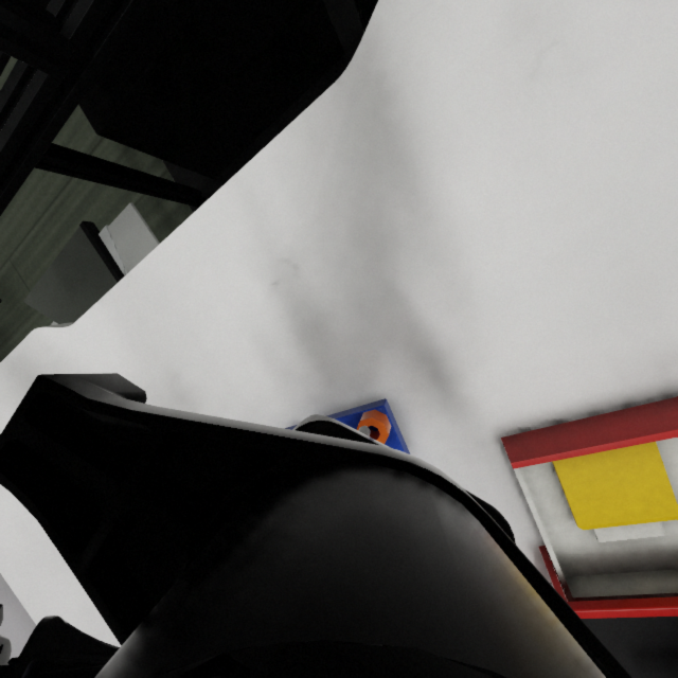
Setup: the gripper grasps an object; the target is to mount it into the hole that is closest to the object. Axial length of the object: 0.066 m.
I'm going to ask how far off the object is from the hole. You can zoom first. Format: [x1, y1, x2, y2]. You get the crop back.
[330, 370, 440, 480]
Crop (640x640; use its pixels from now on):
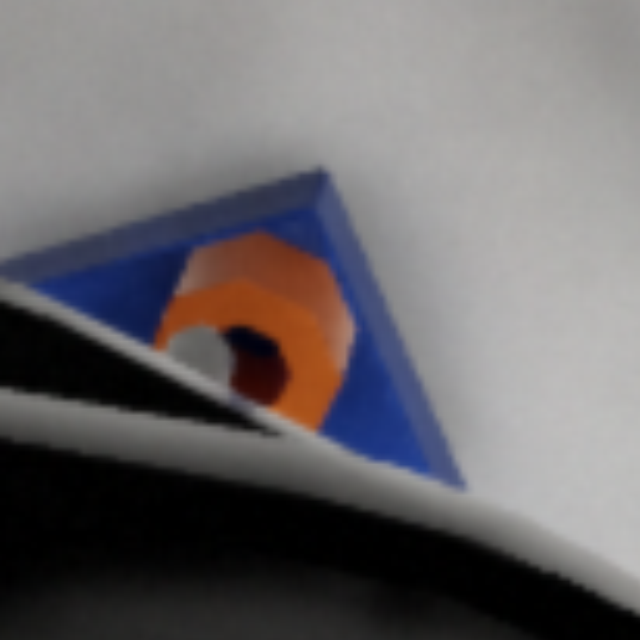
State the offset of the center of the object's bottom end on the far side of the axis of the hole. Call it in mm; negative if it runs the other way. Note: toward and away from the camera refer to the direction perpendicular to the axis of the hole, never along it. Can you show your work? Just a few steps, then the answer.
Leading end at (204, 338), hole at (242, 368)
Gap along the axis ≈ 10.8 mm
Pushed straight in, it lands at (225, 288)
Its miss has a component of 67.1 px towards the camera
Scale that way ≈ 7.99 px/mm
Offset = 67.1 / 7.99 = 8.4 mm
=> -8.4
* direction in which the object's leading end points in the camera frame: [0.24, -0.24, 0.94]
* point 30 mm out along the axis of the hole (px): (182, 534)
